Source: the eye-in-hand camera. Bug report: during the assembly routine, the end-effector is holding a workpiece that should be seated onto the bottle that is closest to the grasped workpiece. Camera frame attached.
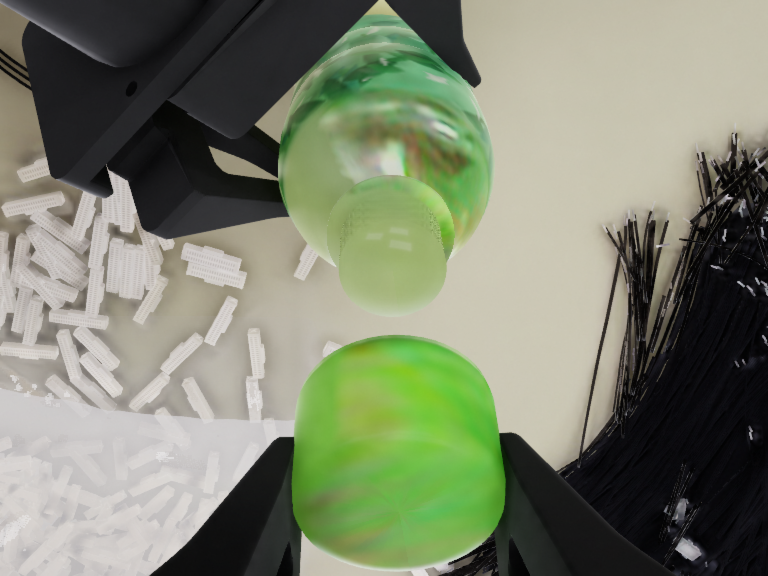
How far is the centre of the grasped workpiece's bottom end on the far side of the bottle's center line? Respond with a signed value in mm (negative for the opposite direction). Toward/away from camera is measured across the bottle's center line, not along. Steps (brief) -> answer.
Leading end at [394, 408], bottle at [392, 270]
Gap along the axis ≈ 59.6 mm
Pushed straight on, it lands at [388, 238]
Its miss has a component of 32.4 px nearer to the camera
Scale that way ≈ 4.03 px/mm
Offset = 32.4 / 4.03 = 8.0 mm
Answer: -8.0
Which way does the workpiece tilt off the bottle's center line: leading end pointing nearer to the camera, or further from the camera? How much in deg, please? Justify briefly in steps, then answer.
If it were straight, the workpiece would be seen about 38° from end-on
It's seen about 45° from end-on
Its back end leans 45 - 38 = 7° further from the camera, so its leading end points nearer to the camera
Answer: nearer, 7°
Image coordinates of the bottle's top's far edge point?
[394, 317]
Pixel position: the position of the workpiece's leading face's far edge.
[397, 473]
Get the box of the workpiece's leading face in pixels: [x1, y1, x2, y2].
[297, 333, 492, 473]
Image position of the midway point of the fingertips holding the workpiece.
[396, 466]
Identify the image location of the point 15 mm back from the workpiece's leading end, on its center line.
[397, 486]
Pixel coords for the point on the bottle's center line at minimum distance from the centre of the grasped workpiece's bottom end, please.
[400, 448]
